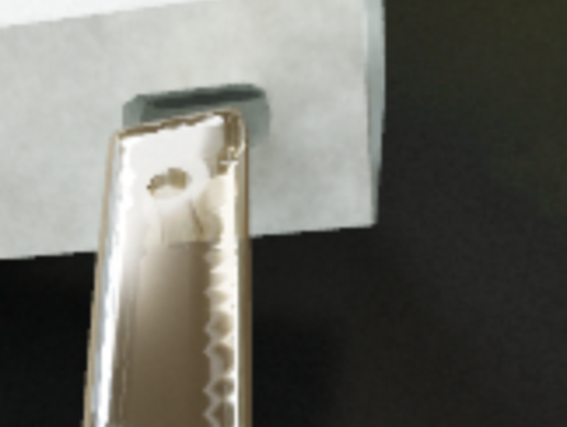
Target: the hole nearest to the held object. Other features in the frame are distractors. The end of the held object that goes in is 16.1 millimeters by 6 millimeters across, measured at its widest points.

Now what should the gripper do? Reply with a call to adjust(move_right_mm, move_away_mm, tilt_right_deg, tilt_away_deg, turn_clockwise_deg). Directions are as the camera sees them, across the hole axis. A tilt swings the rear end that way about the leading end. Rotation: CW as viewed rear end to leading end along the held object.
adjust(1.6, -0.9, -7, -2, 2)
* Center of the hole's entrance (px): (196, 121)
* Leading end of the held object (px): (178, 133)
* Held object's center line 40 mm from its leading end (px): (171, 384)
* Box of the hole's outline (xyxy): [122, 82, 271, 158]
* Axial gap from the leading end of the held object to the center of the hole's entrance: 1.9 mm
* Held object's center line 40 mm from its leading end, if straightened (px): (125, 358)
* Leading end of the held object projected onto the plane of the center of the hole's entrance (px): (180, 124)
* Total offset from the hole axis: 1.8 mm
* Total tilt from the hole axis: 7 deg
